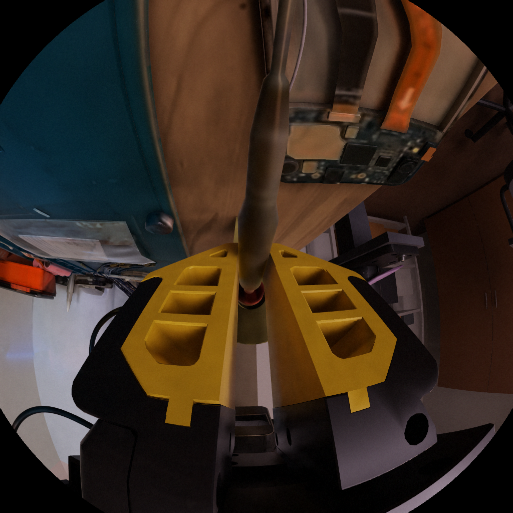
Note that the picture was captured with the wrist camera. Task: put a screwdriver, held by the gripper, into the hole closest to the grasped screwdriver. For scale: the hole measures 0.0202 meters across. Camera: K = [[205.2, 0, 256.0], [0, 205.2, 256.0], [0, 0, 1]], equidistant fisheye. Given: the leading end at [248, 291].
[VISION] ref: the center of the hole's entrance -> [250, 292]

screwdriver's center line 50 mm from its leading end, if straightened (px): [239, 277]
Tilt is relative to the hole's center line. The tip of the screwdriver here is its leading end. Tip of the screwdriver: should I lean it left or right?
Right.
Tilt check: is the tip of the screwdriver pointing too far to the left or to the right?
left
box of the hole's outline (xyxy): [233, 276, 267, 309]
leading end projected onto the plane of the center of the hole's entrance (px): [249, 293]
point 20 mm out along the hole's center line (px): [248, 289]
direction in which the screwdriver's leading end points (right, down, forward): [-0.07, 0.43, 0.90]
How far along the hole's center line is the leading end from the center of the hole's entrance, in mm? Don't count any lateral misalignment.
Hard to tell when looking along the axis: roughly 5 to 18 mm. A look from the side would settle it.
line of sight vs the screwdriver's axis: 15 degrees
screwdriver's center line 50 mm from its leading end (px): [253, 252]
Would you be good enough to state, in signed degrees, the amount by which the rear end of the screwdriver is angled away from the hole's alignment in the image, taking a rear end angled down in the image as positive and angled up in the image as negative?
-10°
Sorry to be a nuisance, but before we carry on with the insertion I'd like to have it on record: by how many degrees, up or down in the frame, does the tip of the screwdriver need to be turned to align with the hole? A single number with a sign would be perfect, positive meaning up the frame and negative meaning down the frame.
+10°
